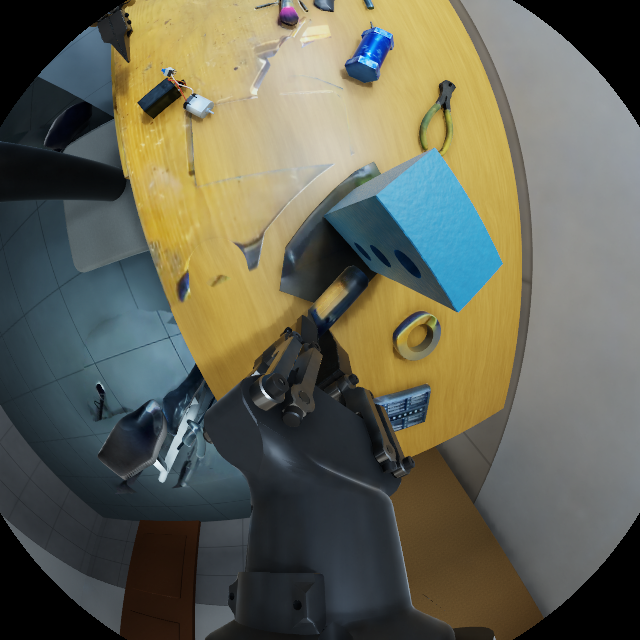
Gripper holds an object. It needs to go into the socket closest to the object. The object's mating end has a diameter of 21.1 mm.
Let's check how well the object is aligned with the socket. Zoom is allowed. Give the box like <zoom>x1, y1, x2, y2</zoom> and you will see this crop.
<zoom>310, 210, 430, 330</zoom>
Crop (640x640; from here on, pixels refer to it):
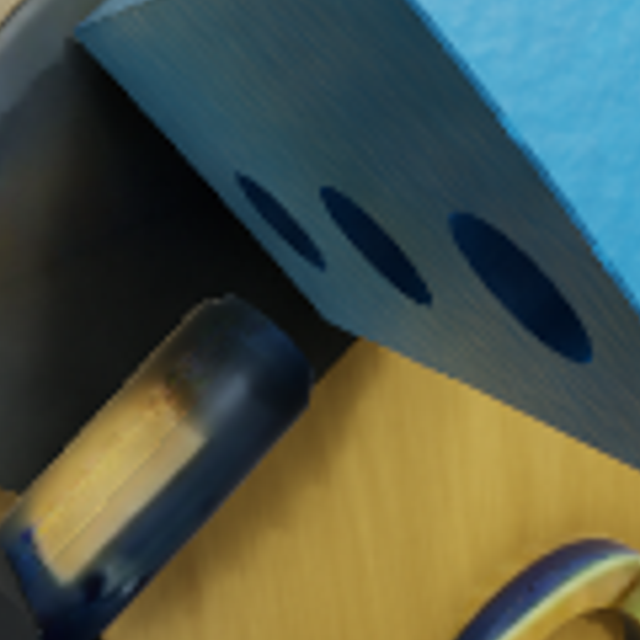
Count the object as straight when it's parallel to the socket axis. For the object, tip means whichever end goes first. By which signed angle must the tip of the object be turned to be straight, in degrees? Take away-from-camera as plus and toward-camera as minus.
-3°
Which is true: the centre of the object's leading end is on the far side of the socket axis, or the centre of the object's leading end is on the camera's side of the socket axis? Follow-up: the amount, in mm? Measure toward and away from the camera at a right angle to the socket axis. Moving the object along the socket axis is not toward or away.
Hard to tell from this view: probably between 12.0 mm to the camera's side and 3.0 mm to the far side. I'd look again from closer, or from another side.
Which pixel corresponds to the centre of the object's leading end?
(272, 335)
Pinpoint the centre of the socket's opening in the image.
(375, 247)
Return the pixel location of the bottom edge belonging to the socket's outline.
(430, 307)
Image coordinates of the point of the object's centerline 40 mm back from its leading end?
(74, 549)
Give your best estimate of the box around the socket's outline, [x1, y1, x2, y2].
[319, 186, 432, 307]
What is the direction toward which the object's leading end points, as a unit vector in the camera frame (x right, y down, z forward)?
[0.68, -0.73, -0.07]
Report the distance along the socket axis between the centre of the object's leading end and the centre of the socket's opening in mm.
19.5 mm
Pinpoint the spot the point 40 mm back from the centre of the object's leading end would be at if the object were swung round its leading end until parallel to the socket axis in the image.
(59, 532)
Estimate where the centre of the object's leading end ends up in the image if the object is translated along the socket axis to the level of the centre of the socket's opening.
(373, 241)
